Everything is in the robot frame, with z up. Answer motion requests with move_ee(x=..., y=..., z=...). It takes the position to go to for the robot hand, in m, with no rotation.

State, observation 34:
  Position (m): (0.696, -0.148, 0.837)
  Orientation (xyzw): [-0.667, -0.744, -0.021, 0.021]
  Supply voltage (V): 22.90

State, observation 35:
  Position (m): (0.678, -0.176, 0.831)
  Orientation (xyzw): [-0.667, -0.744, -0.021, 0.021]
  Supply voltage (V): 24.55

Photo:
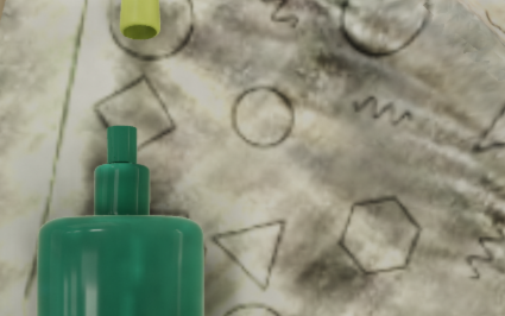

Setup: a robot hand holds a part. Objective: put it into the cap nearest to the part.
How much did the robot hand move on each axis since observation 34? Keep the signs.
(-0.018, -0.028, -0.006)
